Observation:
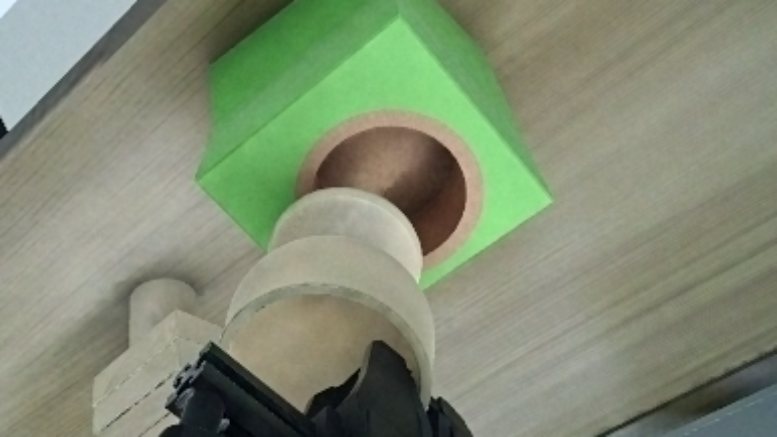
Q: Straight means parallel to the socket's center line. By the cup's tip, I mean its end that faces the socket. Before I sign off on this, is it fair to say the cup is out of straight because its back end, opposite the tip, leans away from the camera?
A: No
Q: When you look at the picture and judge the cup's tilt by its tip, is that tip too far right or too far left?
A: The tip is too far right.
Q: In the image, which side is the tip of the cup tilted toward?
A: Right
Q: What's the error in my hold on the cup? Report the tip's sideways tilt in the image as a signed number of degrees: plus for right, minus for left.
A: 5°
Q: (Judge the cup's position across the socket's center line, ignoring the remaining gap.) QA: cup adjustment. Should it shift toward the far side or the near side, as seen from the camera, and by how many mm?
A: Near side, 11.5 mm
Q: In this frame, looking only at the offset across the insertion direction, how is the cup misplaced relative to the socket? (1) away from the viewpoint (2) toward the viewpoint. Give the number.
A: 1
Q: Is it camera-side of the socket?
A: No.
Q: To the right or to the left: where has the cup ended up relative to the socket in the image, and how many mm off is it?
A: To the left, 13.2 mm
